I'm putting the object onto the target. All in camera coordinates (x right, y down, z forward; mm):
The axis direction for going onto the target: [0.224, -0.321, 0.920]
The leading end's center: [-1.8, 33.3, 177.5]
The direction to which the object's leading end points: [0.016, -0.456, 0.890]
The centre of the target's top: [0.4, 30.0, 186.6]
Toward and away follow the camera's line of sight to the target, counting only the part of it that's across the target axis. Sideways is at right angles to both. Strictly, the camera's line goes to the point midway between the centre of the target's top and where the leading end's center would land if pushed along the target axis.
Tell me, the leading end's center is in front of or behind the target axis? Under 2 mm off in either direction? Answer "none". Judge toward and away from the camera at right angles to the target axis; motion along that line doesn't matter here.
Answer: none
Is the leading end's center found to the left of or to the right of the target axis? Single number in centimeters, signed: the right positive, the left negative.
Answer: 0.0
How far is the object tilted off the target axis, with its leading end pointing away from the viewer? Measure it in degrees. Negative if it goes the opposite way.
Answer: -3
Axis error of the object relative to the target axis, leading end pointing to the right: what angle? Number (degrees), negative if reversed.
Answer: -14
